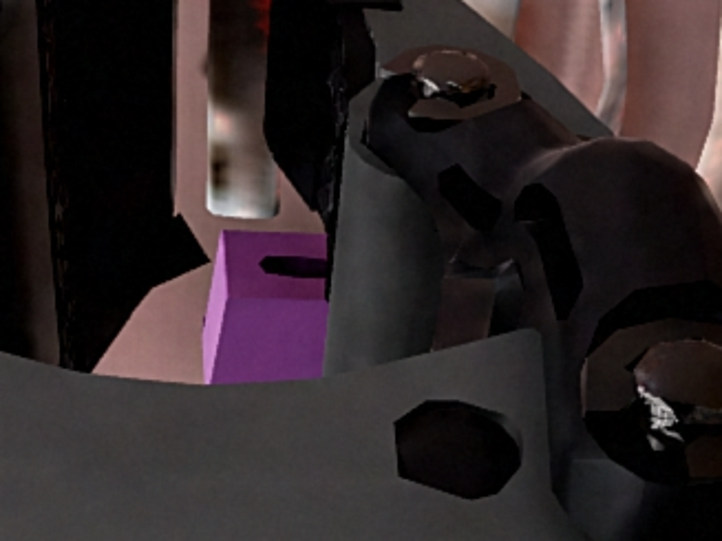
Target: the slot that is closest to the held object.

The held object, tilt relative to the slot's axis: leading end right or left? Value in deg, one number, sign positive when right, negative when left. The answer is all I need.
6
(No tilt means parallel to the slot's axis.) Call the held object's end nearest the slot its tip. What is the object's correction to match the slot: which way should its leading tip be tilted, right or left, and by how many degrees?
Left, 6 degrees
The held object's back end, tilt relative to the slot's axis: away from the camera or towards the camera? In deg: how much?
Away, 5°
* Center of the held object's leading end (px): [243, 213]
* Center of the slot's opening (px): [298, 267]
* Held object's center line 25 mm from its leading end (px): [251, 37]
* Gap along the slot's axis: 9 mm
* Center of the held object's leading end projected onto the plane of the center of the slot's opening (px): [234, 259]
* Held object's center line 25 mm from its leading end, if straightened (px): [273, 53]
